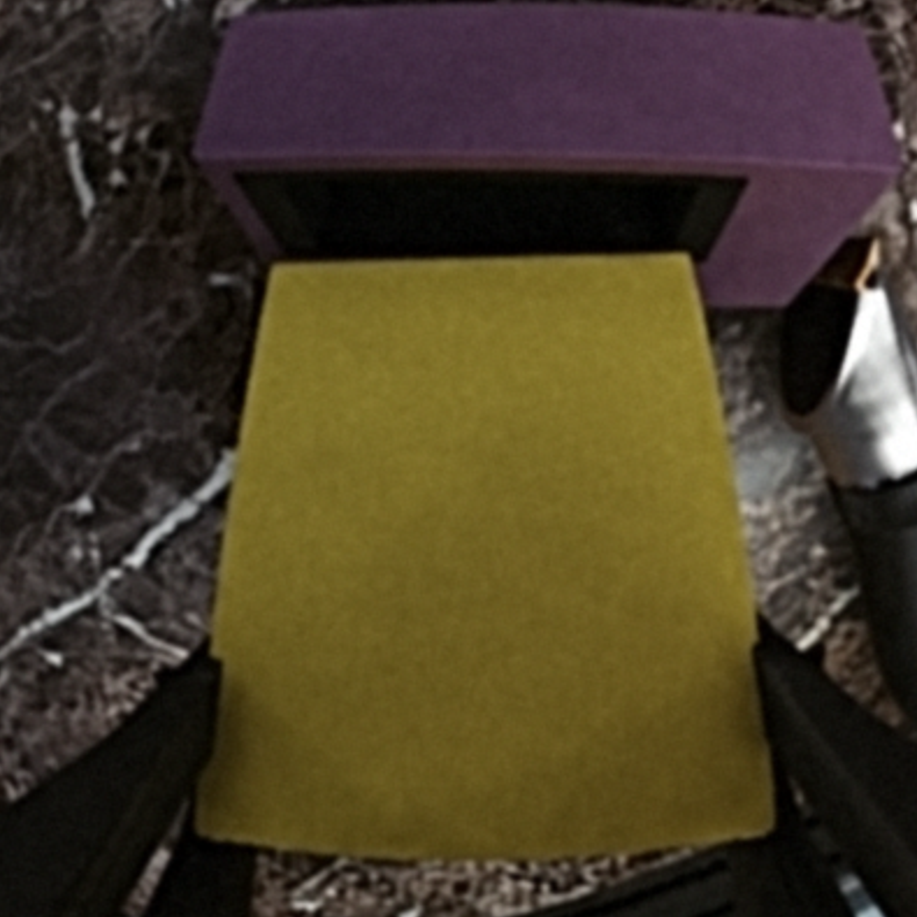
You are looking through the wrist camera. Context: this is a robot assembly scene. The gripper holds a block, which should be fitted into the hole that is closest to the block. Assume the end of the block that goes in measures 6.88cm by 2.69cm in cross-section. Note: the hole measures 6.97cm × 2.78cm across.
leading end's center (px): (481, 303)
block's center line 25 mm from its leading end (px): (483, 434)
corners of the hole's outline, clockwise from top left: (277, 180), (700, 184), (669, 256), (318, 249)
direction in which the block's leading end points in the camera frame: [0.00, -0.79, 0.61]
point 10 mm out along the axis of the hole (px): (487, 271)
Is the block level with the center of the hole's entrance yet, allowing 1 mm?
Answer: no
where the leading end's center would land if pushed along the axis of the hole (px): (484, 228)
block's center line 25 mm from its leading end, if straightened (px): (474, 446)
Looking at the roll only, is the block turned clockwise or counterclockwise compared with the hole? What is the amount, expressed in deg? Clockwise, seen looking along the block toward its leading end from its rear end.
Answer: 1° clockwise
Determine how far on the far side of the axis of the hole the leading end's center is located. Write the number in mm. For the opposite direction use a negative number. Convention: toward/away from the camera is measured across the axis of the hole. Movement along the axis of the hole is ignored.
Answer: 4
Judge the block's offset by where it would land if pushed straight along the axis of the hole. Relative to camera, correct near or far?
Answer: Near
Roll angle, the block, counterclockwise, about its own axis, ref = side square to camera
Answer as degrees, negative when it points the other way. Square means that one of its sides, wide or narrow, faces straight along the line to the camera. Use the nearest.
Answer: 1
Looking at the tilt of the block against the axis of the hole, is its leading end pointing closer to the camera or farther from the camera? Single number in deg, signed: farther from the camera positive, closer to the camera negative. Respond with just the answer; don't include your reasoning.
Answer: 15
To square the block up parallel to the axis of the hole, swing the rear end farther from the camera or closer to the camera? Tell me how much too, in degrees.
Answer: 15° farther
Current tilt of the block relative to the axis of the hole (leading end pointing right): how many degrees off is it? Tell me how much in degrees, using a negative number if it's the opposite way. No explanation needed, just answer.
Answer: -3
